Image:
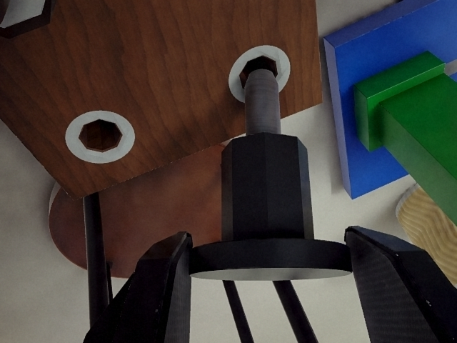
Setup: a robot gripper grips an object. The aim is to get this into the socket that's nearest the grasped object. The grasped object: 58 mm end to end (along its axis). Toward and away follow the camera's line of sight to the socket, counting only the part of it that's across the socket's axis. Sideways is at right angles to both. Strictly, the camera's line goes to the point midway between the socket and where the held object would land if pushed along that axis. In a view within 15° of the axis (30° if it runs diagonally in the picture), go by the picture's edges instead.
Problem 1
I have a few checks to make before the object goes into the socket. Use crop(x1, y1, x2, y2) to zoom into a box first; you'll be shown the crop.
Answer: crop(190, 10, 410, 230)
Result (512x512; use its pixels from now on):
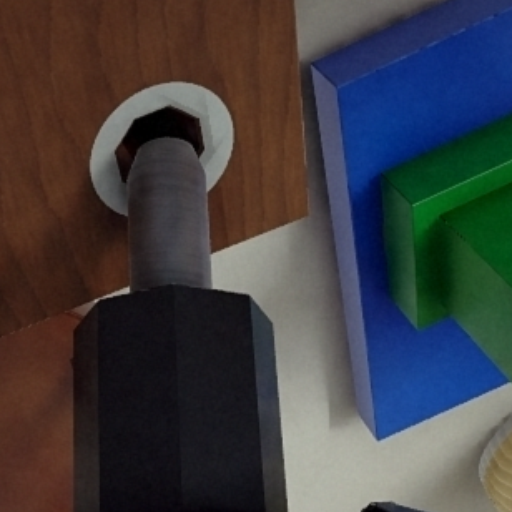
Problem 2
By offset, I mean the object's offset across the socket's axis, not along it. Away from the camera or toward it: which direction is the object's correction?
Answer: Away from the camera.
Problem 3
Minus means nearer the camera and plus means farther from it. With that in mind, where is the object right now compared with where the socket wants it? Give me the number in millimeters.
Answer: -1.8 mm
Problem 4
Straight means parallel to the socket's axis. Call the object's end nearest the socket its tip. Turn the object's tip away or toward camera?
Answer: away
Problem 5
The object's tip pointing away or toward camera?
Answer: toward
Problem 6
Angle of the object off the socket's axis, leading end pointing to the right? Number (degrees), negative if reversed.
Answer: +27
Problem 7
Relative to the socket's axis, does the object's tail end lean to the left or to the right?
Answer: left
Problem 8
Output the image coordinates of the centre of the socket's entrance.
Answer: [162, 154]
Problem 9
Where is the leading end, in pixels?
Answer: [165, 152]
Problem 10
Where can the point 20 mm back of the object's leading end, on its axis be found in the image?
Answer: [171, 294]
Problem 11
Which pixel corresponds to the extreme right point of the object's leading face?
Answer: [195, 144]
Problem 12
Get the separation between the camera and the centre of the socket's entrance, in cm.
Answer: 12.2 cm
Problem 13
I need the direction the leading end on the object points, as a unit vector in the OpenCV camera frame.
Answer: [-0.01, -0.94, 0.33]
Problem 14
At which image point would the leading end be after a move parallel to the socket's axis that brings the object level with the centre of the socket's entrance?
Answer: [158, 142]
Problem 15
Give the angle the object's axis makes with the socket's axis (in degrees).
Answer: 31 deg
